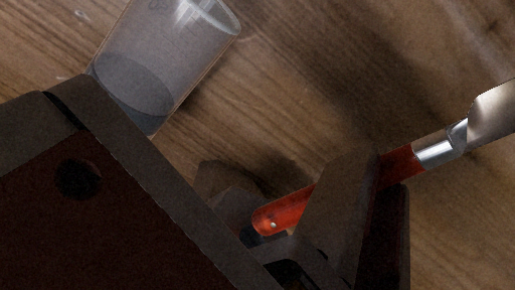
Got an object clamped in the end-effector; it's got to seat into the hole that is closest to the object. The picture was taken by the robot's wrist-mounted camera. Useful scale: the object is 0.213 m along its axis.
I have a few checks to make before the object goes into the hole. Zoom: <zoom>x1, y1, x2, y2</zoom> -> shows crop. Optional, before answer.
<zoom>210, 170, 320, 280</zoom>
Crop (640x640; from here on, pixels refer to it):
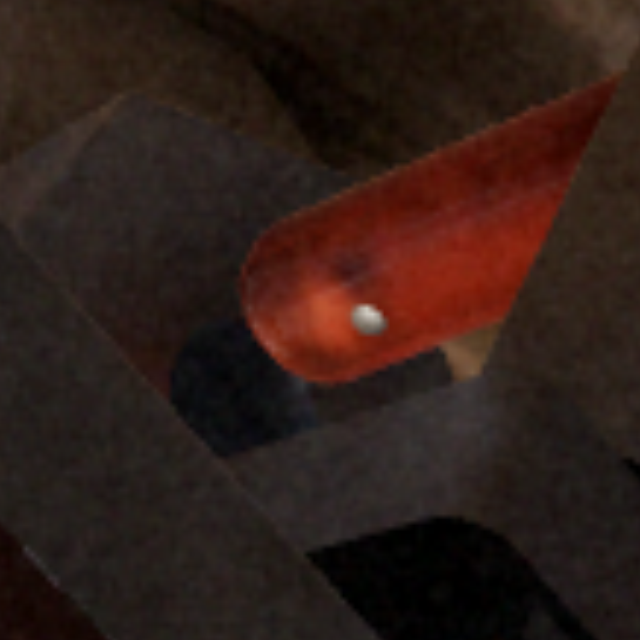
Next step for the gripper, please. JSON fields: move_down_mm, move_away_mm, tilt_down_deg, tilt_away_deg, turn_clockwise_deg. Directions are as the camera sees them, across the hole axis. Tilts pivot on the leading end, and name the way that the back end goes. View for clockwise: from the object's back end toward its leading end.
{"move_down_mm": 6.4, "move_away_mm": -1.9, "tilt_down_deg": 1, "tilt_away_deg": -8, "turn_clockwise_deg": 0}
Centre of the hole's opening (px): (245, 409)
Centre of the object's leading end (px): (271, 318)
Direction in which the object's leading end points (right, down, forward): [-0.70, 0.43, 0.57]
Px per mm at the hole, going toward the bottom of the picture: 11.8
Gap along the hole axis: 5.2 mm
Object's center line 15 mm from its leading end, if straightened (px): (382, 272)
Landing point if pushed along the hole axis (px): (235, 333)
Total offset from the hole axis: 6.7 mm
